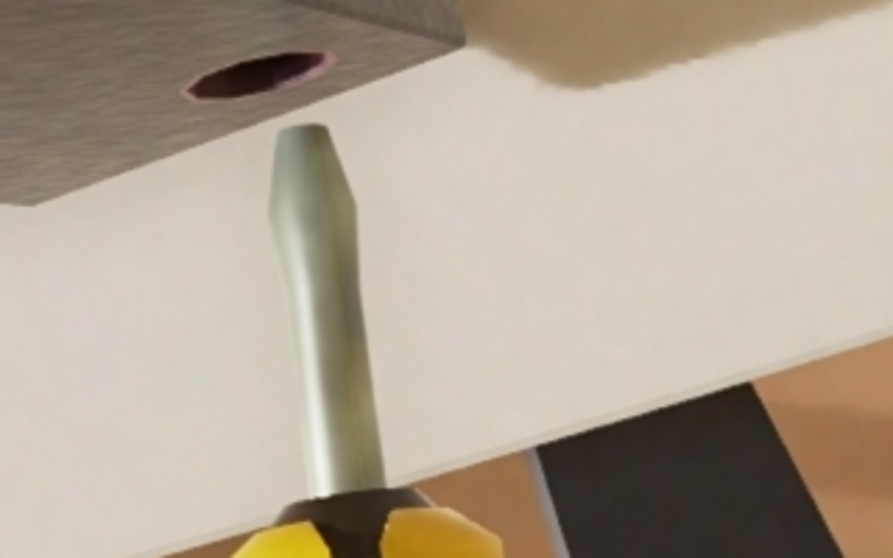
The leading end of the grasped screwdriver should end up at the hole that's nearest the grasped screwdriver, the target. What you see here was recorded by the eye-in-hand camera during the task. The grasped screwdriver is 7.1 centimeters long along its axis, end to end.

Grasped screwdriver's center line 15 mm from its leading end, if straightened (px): x=361, y=373
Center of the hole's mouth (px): x=259, y=76
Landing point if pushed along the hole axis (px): x=287, y=70
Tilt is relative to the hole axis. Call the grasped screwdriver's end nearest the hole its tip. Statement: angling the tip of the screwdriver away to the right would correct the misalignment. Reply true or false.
false
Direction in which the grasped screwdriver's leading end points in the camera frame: [-0.13, -0.97, 0.22]
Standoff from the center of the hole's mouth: 3.8 mm
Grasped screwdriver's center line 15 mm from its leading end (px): x=334, y=377
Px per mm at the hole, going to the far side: 4.0
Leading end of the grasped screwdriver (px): x=301, y=130
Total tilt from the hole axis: 6.2°
